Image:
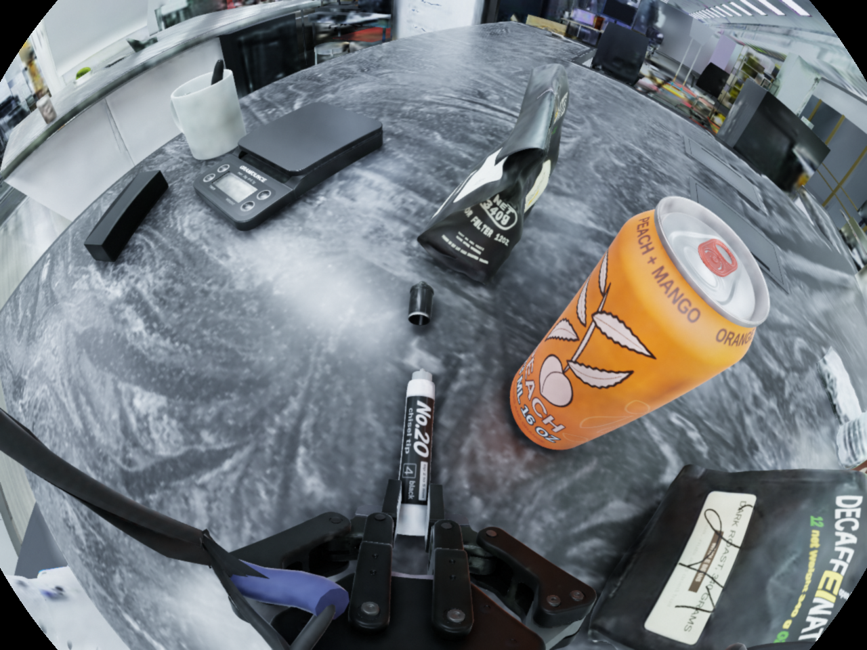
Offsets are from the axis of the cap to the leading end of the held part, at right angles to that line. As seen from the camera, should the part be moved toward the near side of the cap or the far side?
near
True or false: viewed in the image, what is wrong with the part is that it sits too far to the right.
True
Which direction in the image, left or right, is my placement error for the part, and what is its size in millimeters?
Right, 5.3 mm
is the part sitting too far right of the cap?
yes
